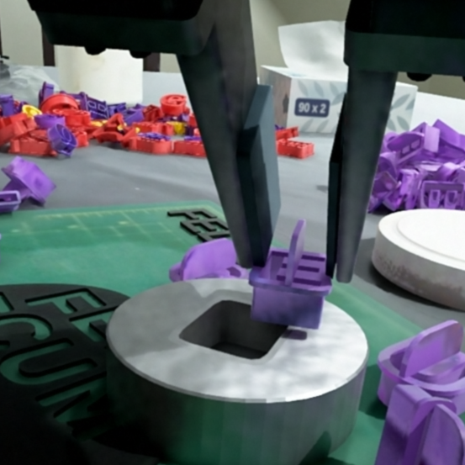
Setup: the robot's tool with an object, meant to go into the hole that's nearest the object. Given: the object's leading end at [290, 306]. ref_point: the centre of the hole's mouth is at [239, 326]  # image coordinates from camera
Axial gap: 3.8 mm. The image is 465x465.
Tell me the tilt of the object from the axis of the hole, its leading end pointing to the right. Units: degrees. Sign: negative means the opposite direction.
1

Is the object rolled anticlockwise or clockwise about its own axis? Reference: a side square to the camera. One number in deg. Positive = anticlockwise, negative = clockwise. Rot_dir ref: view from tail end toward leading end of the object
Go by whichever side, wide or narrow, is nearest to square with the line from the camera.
-5

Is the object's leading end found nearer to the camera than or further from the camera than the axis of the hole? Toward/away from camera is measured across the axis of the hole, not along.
Further

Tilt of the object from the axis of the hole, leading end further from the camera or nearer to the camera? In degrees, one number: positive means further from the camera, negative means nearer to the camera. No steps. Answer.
1

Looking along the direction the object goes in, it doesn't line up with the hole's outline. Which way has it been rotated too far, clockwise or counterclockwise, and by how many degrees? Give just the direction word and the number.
counterclockwise 11

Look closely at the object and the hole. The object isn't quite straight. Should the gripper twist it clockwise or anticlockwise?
clockwise
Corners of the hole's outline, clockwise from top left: [172, 338], [222, 297], [298, 316], [259, 362]
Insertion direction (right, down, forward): [-0.08, 0.91, 0.41]
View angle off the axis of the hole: 63 degrees
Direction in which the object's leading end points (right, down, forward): [-0.07, 0.90, 0.42]
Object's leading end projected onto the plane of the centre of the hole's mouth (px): [288, 318]
